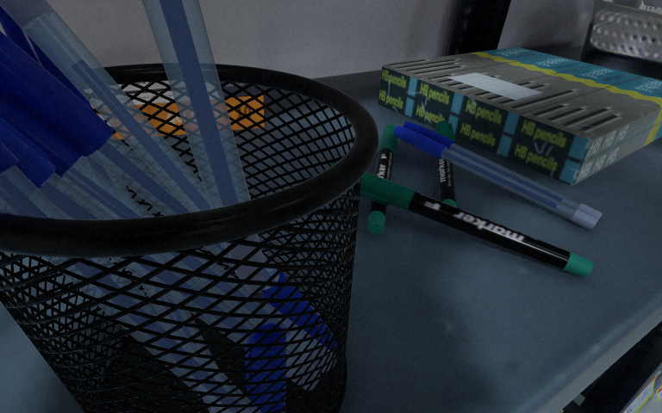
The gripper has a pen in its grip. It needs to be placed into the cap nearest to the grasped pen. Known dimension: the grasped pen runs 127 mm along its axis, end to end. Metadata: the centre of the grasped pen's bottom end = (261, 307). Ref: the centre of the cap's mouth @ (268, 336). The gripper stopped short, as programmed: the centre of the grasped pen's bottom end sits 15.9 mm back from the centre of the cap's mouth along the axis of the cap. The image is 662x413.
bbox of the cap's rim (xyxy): [253, 325, 282, 348]
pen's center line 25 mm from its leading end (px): (235, 220)
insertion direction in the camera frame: [-0.06, 0.85, 0.53]
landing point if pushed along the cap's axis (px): (263, 352)
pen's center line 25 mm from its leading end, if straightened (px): (257, 216)

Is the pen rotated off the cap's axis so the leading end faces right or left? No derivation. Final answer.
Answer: right

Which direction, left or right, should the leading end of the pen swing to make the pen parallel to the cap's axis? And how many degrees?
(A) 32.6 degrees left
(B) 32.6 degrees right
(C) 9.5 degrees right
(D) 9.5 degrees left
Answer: D

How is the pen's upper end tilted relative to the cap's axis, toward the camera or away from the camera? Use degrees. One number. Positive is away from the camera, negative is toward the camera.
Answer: -1.0

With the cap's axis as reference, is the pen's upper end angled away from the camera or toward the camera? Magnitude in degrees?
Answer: toward, 1.0 degrees

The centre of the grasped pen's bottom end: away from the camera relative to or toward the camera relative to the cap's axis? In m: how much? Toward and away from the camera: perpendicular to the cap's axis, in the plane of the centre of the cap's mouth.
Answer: toward, 0.005 m

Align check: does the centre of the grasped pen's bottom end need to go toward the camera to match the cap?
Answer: no
